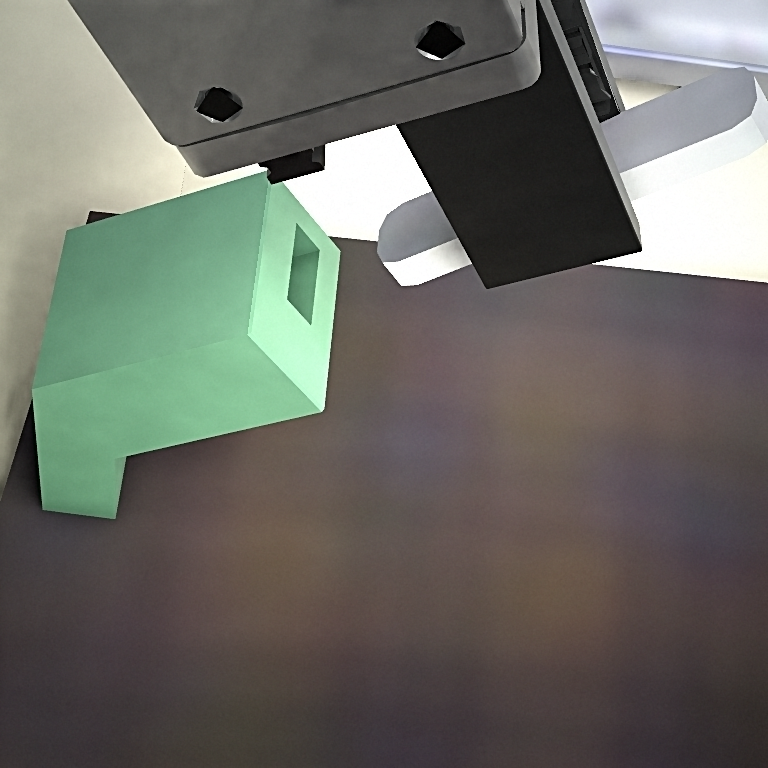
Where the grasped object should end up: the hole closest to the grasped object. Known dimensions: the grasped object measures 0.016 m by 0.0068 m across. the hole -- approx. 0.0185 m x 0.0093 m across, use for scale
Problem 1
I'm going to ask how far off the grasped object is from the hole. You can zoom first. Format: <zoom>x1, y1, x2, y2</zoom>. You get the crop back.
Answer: <zoom>210, 190, 440, 420</zoom>
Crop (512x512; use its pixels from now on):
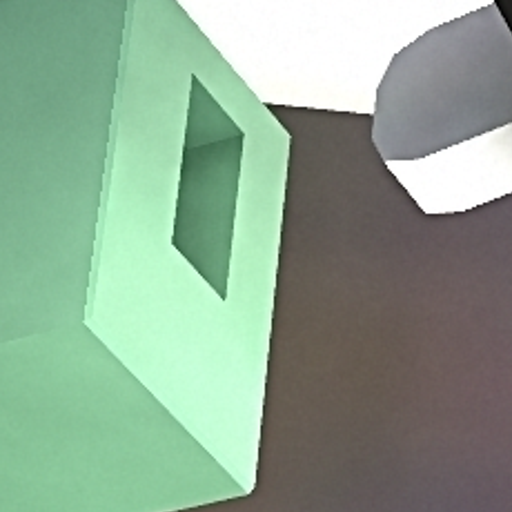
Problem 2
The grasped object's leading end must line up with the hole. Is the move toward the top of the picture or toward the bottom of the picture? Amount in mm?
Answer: 0.2 mm up
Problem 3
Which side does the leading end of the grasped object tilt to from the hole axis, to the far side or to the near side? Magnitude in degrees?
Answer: 0 degrees
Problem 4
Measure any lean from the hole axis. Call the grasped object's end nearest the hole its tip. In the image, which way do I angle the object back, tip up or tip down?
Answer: Tip up
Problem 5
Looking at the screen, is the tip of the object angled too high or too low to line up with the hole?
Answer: Too low
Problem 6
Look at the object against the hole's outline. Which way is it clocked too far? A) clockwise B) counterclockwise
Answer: A
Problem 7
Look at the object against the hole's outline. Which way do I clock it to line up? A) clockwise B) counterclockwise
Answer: B
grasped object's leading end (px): (394, 139)
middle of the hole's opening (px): (208, 187)
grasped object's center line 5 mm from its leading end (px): (445, 119)
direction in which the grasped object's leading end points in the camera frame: [-0.85, 0.31, 0.42]
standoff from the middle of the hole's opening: 18.0 mm
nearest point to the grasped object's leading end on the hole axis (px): (392, 138)
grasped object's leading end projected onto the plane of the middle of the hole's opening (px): (211, 188)
